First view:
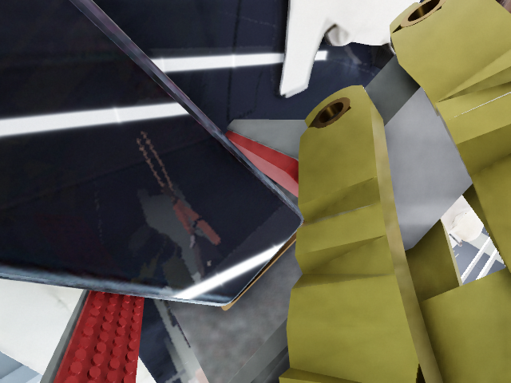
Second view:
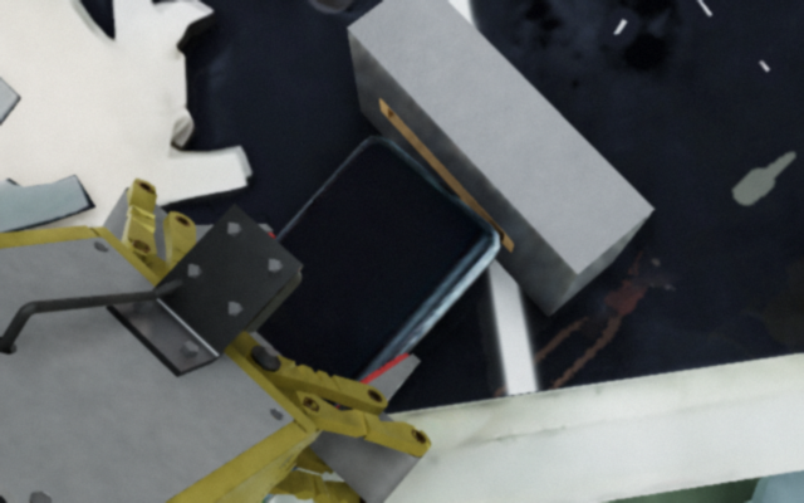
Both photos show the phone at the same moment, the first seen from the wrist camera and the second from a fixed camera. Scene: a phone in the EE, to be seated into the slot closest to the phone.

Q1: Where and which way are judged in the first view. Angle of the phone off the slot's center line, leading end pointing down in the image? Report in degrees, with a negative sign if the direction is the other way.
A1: -1

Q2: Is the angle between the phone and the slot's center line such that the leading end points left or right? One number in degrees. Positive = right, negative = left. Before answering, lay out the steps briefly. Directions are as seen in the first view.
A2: Leading end at (263, 257)
50 mm back along its center line: (217, 236)
If it were straight, that would be at (231, 231)
The difference has a component of 15.2 px left
At about 1.88 px/mm, that's 15.2 / 1.88 = 8.1 mm
Its rear end leans asin(8.1 / 50) = 9° that way, so its leading end points right
=> 9

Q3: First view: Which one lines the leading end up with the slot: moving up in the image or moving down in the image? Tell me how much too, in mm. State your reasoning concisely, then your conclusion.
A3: Leading end at (263, 257), slot at (267, 254)
Gap along the axis ≈ 4.6 mm
Pushed straight in, it lands at (265, 259)
Its miss has a component of 4.4 px down in the image
Scale that way ≈ 1.5 px/mm
Offset = 4.4 / 1.5 = 2.9 mm
=> Up, 2.9 mm

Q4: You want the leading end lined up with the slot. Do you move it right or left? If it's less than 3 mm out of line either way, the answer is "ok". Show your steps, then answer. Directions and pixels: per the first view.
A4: Leading end at (263, 257), slot at (267, 254)
Gap along the axis ≈ 4.6 mm
Pushed straight in, it lands at (265, 259)
Its miss has a component of 2.4 px left
Scale that way ≈ 1.44 px/mm
Offset = 2.4 / 1.44 = 1.7 mm
=> ok

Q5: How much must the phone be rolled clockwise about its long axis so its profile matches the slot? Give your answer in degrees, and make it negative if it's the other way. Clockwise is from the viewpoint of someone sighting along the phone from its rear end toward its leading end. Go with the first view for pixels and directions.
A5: -1

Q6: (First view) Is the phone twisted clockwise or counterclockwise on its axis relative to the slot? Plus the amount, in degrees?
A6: Clockwise, 1°
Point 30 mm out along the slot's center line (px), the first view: (252, 241)
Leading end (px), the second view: (441, 184)
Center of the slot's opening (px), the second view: (444, 173)
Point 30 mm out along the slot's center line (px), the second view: (391, 215)
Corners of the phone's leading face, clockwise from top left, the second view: (381, 131), (502, 231), (501, 238), (384, 140)
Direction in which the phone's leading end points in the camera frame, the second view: [0.67, -0.74, 0.11]
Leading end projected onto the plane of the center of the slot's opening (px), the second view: (449, 178)
